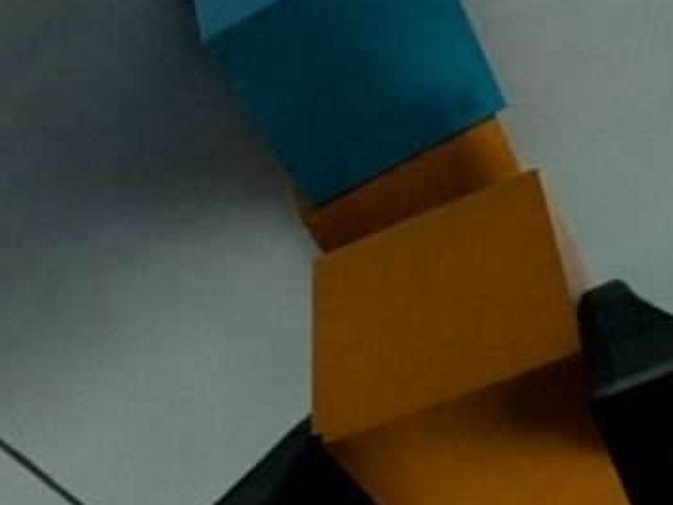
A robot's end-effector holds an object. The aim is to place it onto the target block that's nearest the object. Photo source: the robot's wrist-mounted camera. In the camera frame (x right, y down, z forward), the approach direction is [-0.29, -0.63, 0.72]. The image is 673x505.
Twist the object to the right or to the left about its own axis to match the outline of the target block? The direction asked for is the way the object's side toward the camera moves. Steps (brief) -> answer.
Across its leading end, its midline runs from (366, 333) to (579, 251)
Matched to the target block, that would run from (364, 330) to (580, 255)
So it's rolled about 2° to the left
Answer: right
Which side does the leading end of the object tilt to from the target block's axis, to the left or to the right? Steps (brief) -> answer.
Leading end at (470, 293)
30 mm back along its center line: (490, 428)
If it were straight, that would be at (530, 418)
The difference has a component of 39.4 px to the left
At about 6.58 px/mm, that's 39.4 / 6.58 = 6.0 mm
Its back end leans asin(6.0 / 30) = 12° that way, so its leading end points to the right
Answer: right
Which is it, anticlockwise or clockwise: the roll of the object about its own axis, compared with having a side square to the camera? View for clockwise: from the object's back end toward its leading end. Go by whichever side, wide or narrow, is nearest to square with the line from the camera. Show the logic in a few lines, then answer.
Across its leading end, its midline runs from (366, 333) to (579, 251)
Square to the camera, that would run from (355, 311) to (585, 276)
So it's rolled about 17° anticlockwise
Answer: anticlockwise
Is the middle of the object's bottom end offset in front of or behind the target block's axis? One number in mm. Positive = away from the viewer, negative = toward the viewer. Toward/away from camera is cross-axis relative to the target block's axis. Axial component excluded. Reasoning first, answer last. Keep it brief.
Leading end at (470, 293), target block at (438, 240)
Gap along the axis ≈ 23.6 mm
Pushed straight on, it lands at (432, 214)
Its miss has a component of 26.1 px toward the viewer
Scale that way ≈ 4.0 px/mm
Offset = 26.1 / 4.0 = 6.5 mm
Answer: -6.5
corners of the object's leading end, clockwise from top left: (311, 258), (536, 166), (614, 325), (415, 399)
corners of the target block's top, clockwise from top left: (297, 218), (496, 114), (562, 260), (387, 350)
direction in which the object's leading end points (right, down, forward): [-0.09, -0.68, 0.73]
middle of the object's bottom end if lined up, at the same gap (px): (475, 320)
